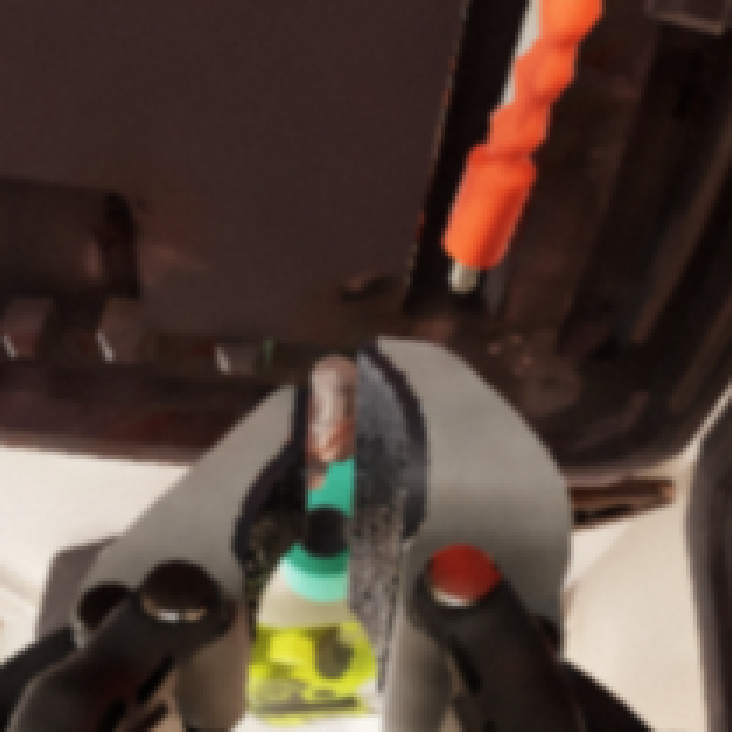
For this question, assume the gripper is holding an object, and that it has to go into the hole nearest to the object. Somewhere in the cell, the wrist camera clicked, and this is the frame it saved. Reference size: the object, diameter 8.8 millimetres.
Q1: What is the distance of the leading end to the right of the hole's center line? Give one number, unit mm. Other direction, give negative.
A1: 2.0
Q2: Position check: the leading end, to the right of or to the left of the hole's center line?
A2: Right
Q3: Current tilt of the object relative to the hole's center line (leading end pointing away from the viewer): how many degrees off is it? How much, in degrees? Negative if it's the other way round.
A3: -6
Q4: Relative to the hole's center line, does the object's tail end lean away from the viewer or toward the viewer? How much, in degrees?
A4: Away, 6°
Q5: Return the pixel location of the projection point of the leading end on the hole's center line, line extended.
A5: [322, 454]
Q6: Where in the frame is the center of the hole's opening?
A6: [324, 531]
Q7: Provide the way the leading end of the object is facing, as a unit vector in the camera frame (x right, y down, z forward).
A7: [0.00, 0.75, 0.66]
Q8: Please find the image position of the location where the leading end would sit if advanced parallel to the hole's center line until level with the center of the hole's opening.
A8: [334, 524]
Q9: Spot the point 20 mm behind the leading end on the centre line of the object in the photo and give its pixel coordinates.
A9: [335, 370]
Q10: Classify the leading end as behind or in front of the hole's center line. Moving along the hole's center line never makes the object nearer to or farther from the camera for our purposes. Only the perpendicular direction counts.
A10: Behind
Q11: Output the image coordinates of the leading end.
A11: [334, 446]
